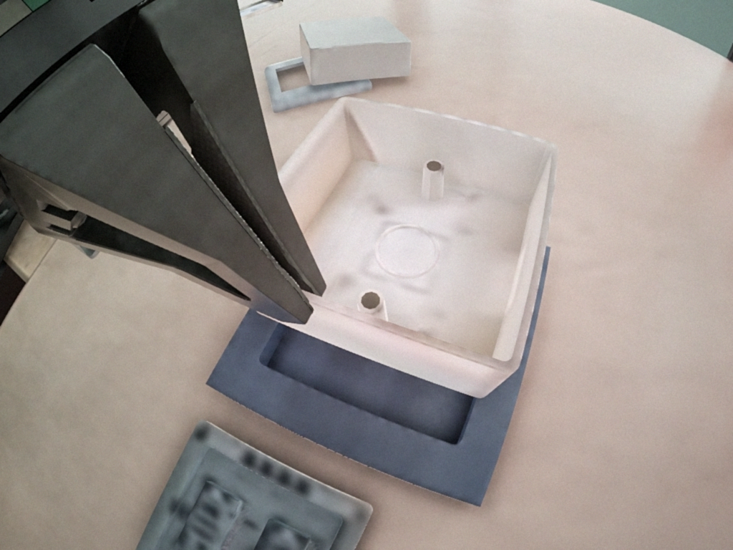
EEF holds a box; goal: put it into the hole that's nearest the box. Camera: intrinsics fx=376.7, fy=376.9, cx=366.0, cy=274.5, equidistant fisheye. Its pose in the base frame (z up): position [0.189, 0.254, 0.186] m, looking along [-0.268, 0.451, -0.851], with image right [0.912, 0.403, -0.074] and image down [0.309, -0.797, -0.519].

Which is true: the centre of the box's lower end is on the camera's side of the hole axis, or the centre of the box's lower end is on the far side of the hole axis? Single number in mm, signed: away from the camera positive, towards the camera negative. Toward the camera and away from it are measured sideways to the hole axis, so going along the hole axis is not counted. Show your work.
Leading end at (406, 253), hole at (394, 310)
Gap along the axis ≈ 29.1 mm
Pushed straight in, it lands at (405, 291)
Its miss has a component of 18.7 px away from the camera
Scale that way ≈ 2.09 px/mm
Offset = 18.7 / 2.09 = 8.9 mm
So: +8.9
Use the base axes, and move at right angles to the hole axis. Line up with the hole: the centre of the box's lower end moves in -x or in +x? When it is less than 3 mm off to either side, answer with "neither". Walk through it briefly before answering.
Move right ≈ -4.6 mm, along [0.93, 0.36, 0.00]
Move away from the camera ≈ -8.9 mm, along [-0.36, 0.93, 0.00]
x: -4.6 × 0.93 + -8.9 × -0.36 = -1.1 mm
So: neither
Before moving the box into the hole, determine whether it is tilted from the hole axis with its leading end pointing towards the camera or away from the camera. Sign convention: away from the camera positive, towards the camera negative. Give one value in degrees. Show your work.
Leading end at (406, 253)
30 mm back along its center line: (406, 197)
If it were straight, that would be at (408, 196)
The difference has a component of 0.4 px towards the camera
At about 2.41 px/mm, that's 0.4 / 2.41 = 0.2 mm
Its tail end leans asin(0.2 / 30) = 0° that way
So: 0
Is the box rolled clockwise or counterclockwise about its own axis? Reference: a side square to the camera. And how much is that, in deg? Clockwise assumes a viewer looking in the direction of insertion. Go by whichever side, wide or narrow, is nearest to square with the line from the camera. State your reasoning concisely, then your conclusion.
Across its leading end, its midline runs from (307, 223) to (517, 288)
Square to the camera, that would run from (295, 253) to (518, 253)
So it's rolled about 20° clockwise
So: Clockwise, 20°
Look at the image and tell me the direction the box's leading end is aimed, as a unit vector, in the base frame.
[0.01, 0.01, -1.00]
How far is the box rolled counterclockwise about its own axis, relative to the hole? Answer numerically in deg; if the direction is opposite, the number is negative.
0
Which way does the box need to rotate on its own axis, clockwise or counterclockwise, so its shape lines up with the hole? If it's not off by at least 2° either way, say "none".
none
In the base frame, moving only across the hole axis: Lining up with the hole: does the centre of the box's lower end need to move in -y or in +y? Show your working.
Move right ≈ -4.6 mm, along [0.93, 0.36, 0.00]
Move away from the camera ≈ -8.9 mm, along [-0.36, 0.93, 0.00]
y: -4.6 × 0.36 + -8.9 × 0.93 = -9.9 mm
So: -y
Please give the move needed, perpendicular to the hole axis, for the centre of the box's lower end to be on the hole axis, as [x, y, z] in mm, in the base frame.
[-1.2, -10.0, 0.0]
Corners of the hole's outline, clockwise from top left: (345, 208), (516, 260), (459, 446), (256, 361)
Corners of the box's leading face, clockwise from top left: (351, 156), (535, 205), (485, 401), (253, 311)
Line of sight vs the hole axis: 26°
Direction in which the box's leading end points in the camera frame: [0.09, 0.51, 0.85]
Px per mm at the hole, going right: 2.4
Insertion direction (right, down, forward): [0.07, 0.52, 0.85]
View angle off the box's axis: 34°
